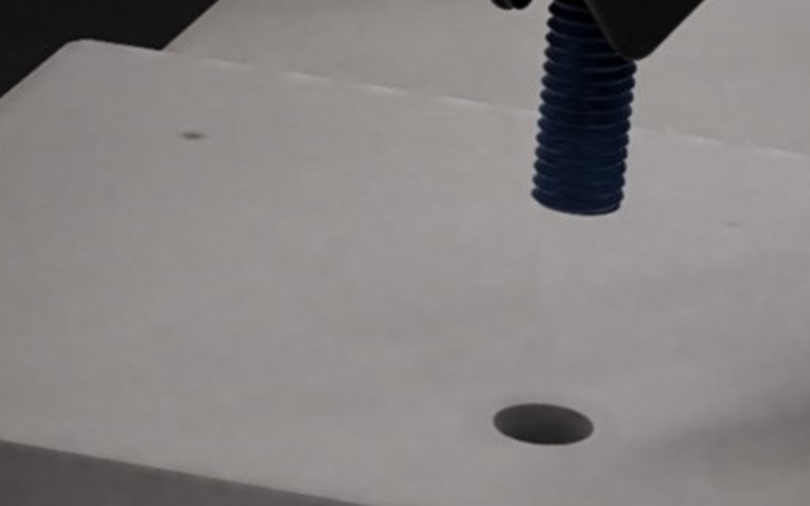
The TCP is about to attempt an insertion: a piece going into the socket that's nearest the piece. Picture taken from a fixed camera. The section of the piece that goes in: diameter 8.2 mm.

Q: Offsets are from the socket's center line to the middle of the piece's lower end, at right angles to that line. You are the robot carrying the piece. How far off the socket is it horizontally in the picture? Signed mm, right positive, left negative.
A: +1.3 mm

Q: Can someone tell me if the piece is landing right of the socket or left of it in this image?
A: It's landing right of it.

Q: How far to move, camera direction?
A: 4.0 mm away from the camera.

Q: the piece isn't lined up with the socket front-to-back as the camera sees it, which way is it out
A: forward, toward the camera

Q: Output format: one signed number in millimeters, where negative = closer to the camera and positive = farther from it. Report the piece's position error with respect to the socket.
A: -4.0
